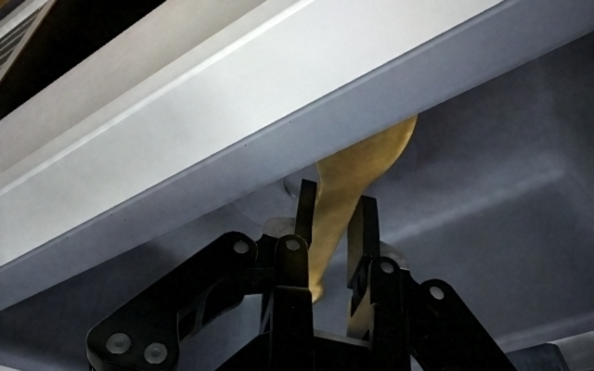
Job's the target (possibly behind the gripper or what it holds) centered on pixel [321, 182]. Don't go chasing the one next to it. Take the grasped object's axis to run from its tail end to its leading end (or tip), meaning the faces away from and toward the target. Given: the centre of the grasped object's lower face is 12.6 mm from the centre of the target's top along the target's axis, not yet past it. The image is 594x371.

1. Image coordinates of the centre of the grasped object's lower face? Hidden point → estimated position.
(325, 207)
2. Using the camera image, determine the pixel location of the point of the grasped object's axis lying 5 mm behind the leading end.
(327, 215)
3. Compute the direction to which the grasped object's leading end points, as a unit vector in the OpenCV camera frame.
[-0.16, -0.70, 0.70]
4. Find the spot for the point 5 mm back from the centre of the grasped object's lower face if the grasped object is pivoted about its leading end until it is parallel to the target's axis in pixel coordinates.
(326, 215)
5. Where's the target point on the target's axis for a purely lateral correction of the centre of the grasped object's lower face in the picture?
(324, 201)
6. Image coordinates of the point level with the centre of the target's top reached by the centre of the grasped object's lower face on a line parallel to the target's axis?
(322, 187)
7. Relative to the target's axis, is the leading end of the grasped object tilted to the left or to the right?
Left
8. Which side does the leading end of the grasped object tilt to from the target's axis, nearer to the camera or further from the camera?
Further
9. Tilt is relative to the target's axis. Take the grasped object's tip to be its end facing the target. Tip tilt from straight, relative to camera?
2° away from the camera.
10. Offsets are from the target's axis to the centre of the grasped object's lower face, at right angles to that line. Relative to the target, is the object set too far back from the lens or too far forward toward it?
Too far back from the lens, 4.5 mm.
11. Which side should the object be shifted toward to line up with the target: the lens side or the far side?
the lens side
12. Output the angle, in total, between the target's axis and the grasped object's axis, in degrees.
5°
